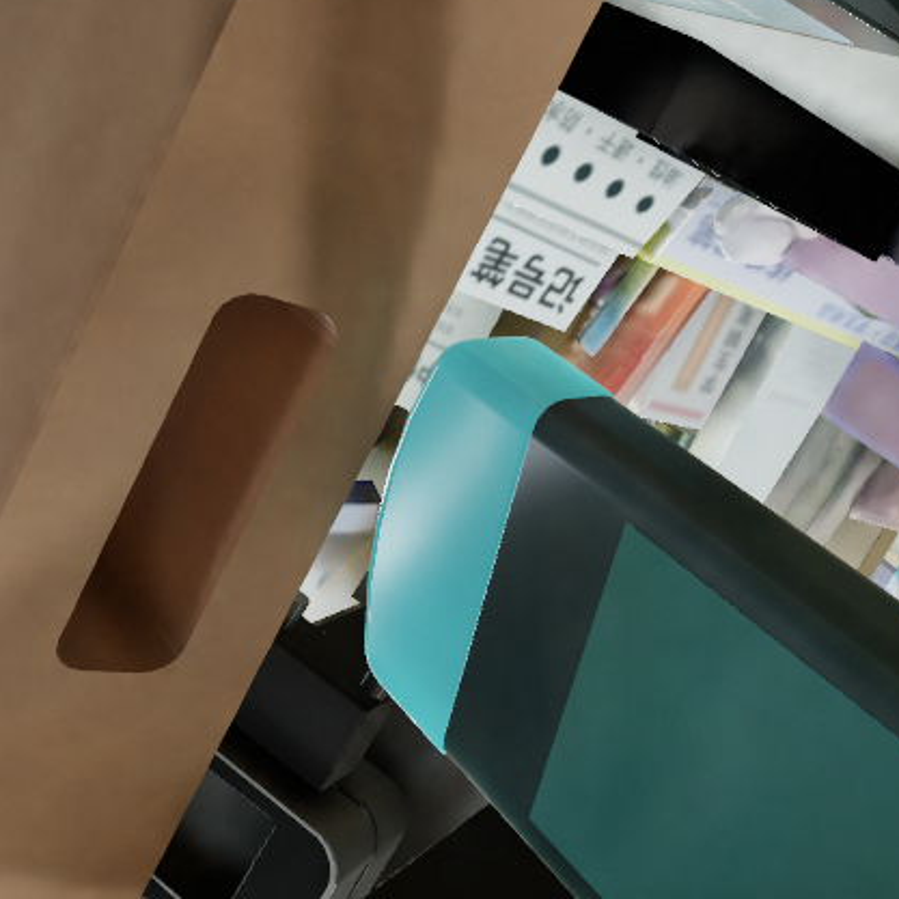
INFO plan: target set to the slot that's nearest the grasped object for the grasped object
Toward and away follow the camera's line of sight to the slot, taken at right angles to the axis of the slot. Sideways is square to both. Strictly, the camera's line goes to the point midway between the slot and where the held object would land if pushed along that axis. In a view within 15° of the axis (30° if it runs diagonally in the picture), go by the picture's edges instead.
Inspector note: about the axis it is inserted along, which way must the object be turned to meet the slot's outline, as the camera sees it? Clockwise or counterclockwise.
clockwise

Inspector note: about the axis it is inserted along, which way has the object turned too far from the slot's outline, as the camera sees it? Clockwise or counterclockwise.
counterclockwise

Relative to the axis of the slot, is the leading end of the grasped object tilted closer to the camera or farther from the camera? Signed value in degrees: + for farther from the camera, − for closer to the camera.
1

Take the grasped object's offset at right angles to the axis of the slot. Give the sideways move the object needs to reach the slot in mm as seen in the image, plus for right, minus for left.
-13.1 mm

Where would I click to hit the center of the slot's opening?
(197, 493)

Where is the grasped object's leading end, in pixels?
(416, 482)

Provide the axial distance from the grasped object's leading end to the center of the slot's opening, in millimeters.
10.4

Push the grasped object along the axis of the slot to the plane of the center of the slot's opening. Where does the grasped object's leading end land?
(349, 420)
